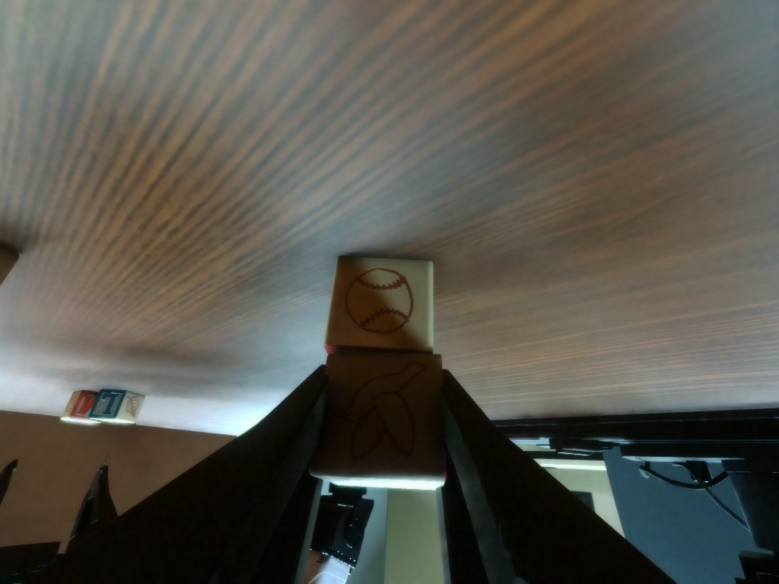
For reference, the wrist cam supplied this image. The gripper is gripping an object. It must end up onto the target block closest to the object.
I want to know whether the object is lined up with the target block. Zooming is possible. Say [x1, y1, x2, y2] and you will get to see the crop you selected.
[300, 330, 520, 550]
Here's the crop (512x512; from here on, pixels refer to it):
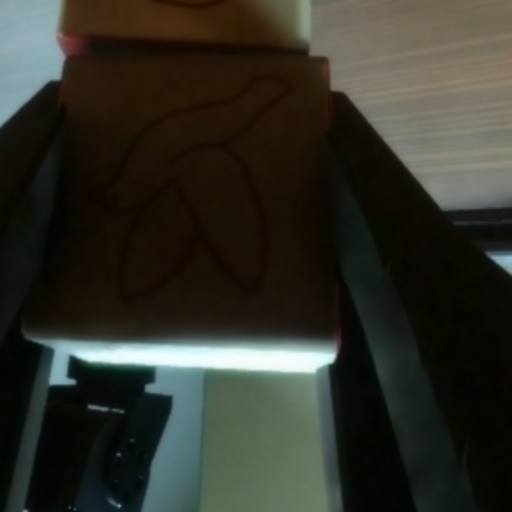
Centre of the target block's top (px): (183, 78)
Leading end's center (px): (207, 96)
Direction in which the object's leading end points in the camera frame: [0.05, -0.83, 0.55]
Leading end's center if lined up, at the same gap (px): (182, 95)
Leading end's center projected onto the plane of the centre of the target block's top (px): (208, 80)
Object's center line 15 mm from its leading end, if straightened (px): (200, 220)
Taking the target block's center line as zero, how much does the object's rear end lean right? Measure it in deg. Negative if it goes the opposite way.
0
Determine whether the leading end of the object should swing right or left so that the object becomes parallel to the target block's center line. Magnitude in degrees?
0°
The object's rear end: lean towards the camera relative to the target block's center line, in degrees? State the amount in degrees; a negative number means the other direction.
6
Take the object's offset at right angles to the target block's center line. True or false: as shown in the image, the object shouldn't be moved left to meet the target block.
False
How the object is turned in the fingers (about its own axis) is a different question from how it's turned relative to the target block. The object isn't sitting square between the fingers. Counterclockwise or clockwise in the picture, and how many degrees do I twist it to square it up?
Clockwise, 7°
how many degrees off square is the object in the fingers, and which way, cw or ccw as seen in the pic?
7° ccw
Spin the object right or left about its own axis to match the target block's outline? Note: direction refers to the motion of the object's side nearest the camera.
Right
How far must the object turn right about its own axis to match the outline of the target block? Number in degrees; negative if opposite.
6
